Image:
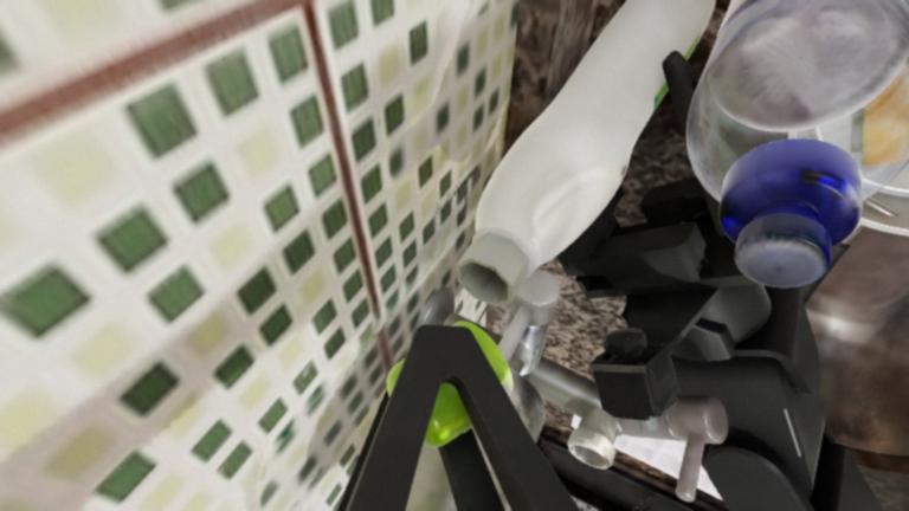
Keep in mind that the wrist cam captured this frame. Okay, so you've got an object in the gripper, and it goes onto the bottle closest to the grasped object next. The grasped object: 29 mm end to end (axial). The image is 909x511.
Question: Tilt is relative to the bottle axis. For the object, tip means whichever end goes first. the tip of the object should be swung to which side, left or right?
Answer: left
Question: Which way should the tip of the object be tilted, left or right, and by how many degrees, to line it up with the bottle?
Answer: Left, 22 degrees
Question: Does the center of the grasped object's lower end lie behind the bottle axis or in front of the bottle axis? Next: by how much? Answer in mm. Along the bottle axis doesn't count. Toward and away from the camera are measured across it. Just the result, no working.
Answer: Behind, 5.3 mm
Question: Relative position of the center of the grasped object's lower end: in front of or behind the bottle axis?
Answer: Behind
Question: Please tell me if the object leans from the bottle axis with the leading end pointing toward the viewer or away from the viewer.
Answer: Away
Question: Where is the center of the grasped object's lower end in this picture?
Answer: [482, 359]
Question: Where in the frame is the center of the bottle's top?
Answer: [483, 283]
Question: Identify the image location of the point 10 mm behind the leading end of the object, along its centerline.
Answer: [456, 377]
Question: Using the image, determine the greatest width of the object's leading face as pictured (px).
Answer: 90 px
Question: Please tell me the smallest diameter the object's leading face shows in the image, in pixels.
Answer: 40 px
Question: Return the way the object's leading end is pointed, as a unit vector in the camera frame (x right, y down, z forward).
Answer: [0.76, -0.40, 0.51]
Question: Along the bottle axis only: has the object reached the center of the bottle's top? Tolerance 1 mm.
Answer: No
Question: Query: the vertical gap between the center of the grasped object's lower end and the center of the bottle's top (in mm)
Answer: 19.8 mm
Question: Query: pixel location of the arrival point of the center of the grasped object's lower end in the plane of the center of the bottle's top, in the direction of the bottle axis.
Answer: [510, 310]
